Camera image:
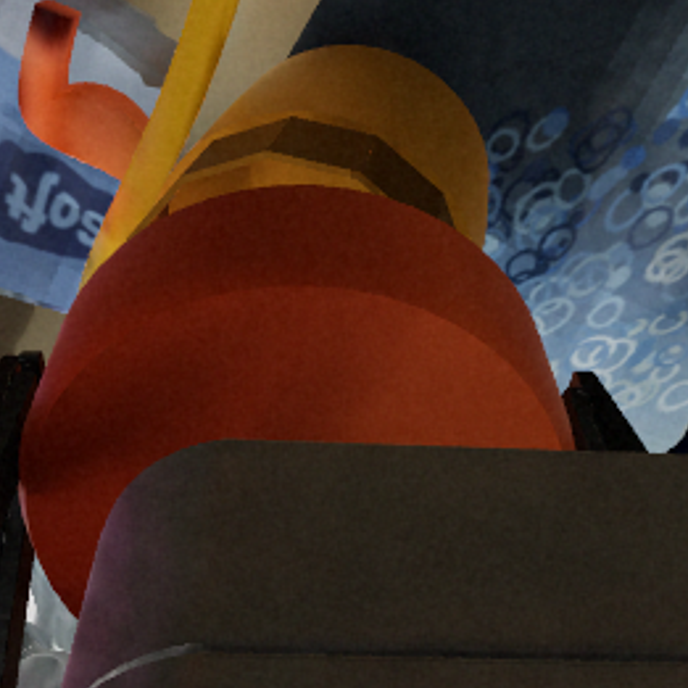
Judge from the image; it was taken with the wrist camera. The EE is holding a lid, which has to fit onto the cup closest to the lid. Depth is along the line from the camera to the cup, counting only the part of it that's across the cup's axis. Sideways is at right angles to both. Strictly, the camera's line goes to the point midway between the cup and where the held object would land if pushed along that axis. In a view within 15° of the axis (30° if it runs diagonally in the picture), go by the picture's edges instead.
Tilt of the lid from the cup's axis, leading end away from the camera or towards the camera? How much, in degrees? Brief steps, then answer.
Leading end at (300, 402)
10 mm back along its center line: (300, 448)
If it were straight, that would be at (285, 442)
The difference has a component of 0.6 px away from the camera
At about 6.24 px/mm, that's 0.6 / 6.24 = 0.1 mm
Its rear end leans asin(0.1 / 10) = 1° that way, so its leading end points towards the camera
=> 1° towards
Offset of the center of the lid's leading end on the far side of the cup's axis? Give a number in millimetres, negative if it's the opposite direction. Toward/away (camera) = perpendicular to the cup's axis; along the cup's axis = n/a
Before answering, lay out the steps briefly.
Leading end at (300, 402), cup at (285, 319)
Gap along the axis ≈ 38.5 mm
Pushed straight on, it lands at (345, 286)
Its miss has a component of 54.0 px towards the camera
Scale that way ≈ 4.98 px/mm
Offset = 54.0 / 4.98 = 10.8 mm
=> -10.8
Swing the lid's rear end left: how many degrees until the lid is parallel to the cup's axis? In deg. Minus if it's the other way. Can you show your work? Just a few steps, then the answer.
Leading end at (300, 402)
10 mm back along its center line: (300, 448)
If it were straight, that would be at (285, 442)
The difference has a component of 15.9 px right
At about 7.46 px/mm, that's 15.9 / 7.46 = 2.1 mm
Its rear end leans asin(2.1 / 10) = 12° that way, so its leading end points left
=> 12
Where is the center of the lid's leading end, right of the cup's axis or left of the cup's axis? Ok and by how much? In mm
7.5 mm right
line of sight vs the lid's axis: 37°
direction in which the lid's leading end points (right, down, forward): [-0.03, -0.41, 0.91]
